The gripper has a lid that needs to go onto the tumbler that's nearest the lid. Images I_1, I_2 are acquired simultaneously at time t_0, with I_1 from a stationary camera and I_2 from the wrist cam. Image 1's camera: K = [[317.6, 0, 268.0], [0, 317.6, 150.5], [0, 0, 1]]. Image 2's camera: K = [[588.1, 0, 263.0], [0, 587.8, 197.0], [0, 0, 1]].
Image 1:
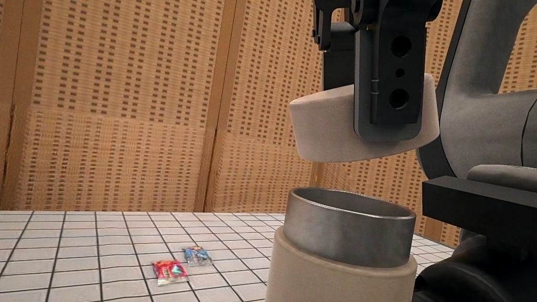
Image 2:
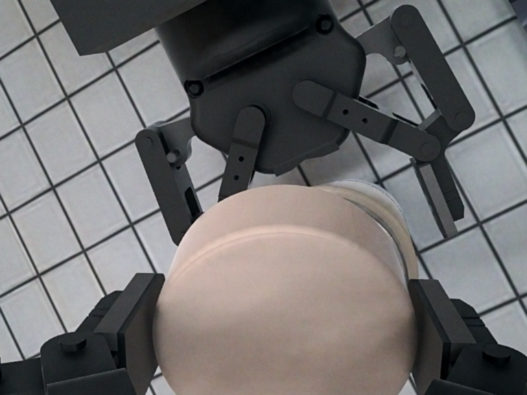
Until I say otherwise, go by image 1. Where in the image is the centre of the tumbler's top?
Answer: [349, 199]
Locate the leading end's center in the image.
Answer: [364, 141]
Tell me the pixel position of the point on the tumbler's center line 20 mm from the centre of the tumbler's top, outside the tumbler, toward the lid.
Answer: [356, 156]
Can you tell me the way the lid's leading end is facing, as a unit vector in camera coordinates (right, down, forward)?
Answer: [0.22, 0.96, 0.20]
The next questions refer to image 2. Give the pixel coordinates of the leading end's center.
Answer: [285, 289]
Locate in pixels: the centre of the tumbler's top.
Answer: [318, 286]
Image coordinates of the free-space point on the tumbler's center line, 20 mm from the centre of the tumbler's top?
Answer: [310, 300]
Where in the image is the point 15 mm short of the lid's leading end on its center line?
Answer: [284, 322]
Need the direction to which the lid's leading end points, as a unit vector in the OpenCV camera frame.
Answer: [0.05, -0.41, 0.91]
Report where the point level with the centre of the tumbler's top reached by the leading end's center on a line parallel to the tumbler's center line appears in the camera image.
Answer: [300, 272]
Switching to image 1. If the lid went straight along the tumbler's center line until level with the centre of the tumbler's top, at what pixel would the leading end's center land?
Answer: [354, 198]
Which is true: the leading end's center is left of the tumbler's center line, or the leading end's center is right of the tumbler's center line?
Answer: Right
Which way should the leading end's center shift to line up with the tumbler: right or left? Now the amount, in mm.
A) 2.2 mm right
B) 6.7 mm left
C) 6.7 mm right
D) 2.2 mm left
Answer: D
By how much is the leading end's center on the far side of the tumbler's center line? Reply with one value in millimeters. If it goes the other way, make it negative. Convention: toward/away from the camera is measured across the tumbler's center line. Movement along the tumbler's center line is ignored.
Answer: 7.0
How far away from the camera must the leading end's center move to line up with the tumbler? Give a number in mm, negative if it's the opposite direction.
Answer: -7.0
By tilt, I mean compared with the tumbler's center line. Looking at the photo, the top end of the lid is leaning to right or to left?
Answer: left
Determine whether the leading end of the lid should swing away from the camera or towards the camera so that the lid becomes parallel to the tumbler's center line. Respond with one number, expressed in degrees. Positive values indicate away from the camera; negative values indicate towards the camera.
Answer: -15.3
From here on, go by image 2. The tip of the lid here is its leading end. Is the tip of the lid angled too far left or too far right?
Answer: Too far left
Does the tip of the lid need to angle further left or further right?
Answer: Further right
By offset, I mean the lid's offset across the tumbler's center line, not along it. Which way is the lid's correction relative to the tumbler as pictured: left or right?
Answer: Right
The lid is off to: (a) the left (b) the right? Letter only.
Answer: a
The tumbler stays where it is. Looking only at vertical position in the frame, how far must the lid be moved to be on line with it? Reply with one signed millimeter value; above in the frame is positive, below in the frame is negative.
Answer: -4.3 mm
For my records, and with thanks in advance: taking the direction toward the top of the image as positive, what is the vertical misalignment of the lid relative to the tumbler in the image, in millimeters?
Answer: +4.3 mm
